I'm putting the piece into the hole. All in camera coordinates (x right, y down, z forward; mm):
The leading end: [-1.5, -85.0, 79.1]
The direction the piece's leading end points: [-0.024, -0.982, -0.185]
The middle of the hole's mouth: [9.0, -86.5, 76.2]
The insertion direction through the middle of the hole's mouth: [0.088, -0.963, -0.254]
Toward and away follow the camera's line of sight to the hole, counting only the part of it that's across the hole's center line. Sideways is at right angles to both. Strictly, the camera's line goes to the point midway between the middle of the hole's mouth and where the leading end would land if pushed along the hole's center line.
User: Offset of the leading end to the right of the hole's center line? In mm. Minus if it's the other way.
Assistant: -10.2

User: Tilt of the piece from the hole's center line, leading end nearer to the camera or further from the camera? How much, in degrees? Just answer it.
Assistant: 4° further

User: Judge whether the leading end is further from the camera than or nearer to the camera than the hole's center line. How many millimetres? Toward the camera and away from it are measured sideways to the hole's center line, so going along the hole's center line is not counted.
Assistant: 2.6 mm further

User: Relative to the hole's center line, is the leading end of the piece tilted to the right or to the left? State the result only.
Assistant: Left
